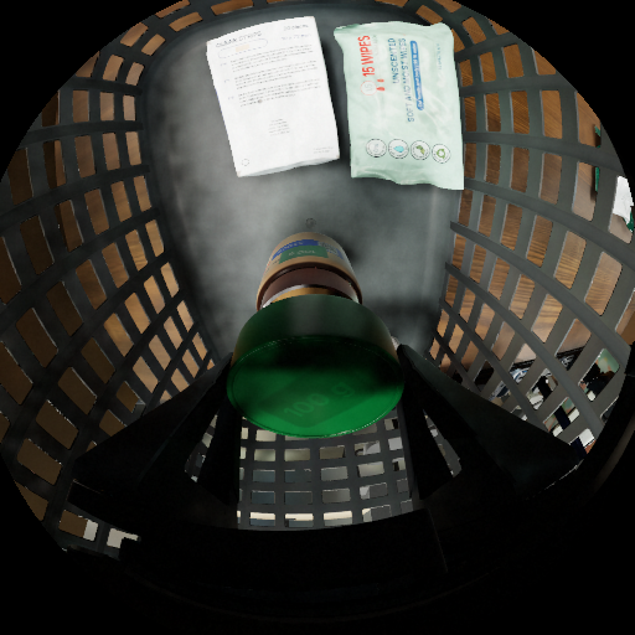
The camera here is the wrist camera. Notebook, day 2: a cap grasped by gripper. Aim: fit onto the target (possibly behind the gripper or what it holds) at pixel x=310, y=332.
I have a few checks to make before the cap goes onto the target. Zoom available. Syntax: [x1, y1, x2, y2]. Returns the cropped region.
[190, 160, 430, 400]
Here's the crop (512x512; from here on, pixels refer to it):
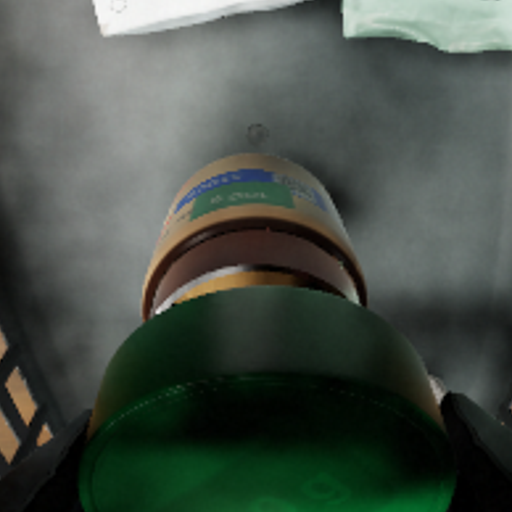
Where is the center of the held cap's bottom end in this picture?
[265, 429]
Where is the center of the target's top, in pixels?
[257, 366]
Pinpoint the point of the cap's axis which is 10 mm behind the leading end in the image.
[266, 469]
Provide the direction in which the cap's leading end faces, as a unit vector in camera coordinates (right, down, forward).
[-0.03, -0.60, 0.80]
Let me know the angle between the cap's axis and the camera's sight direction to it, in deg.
47
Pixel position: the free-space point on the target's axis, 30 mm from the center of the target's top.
[260, 458]
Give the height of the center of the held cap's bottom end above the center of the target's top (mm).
29.7
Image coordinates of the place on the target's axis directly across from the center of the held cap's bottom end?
[260, 457]
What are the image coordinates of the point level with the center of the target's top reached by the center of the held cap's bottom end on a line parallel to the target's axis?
[261, 340]
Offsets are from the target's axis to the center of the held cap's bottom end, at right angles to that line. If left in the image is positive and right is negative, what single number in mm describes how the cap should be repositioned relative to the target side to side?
+1.3 mm
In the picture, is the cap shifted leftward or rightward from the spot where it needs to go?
It's shifted rightward.
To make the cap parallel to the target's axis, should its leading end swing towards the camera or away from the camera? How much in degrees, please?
0 deg
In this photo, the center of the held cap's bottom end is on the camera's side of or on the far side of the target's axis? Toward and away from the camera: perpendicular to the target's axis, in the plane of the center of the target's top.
Camera's side
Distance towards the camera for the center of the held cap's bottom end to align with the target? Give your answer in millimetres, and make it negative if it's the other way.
-8.5
